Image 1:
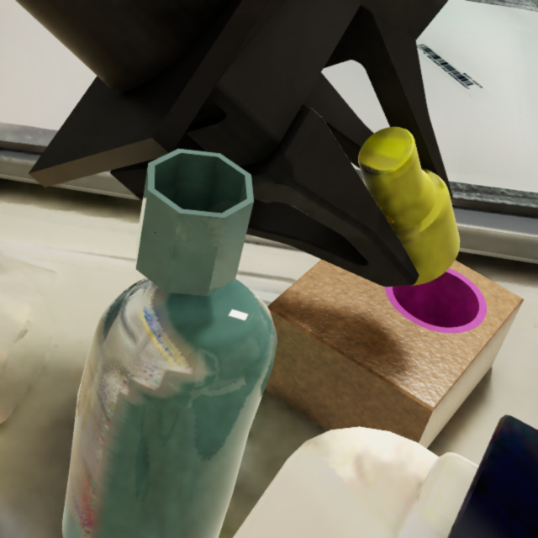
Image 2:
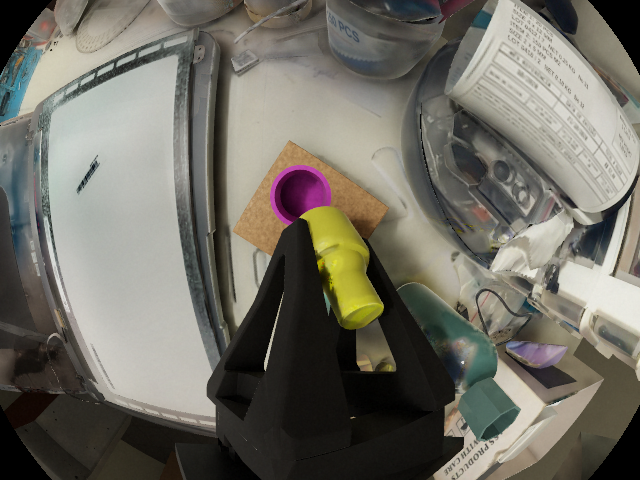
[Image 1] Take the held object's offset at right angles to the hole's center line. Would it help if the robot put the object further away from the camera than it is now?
Yes

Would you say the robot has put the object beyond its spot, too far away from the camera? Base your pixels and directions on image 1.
No

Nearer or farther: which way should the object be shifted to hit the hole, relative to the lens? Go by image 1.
Farther

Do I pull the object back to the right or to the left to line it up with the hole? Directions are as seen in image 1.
right

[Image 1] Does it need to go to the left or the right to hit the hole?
right

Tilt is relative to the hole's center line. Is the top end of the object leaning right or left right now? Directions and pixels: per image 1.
Left

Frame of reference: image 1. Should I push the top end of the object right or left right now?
Right

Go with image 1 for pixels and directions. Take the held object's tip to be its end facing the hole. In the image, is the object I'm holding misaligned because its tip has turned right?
Yes

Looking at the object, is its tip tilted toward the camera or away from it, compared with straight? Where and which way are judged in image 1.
away

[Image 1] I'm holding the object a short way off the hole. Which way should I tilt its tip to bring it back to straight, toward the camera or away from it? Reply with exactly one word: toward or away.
toward

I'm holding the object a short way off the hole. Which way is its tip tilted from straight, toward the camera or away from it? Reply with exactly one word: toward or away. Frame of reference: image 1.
away
